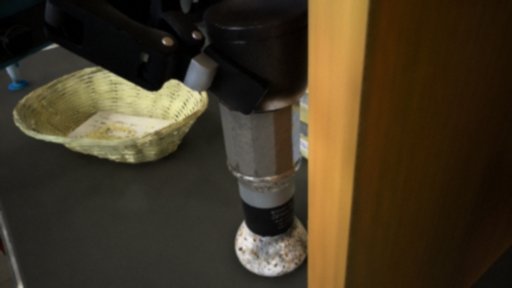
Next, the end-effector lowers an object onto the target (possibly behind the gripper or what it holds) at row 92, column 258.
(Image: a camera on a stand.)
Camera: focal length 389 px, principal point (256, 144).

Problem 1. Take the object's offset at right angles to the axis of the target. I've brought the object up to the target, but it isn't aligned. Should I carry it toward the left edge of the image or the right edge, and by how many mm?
The left edge, 4.3 mm

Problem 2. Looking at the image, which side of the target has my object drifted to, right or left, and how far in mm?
Right, 4.3 mm

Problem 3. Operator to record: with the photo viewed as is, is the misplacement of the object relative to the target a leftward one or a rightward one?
Rightward
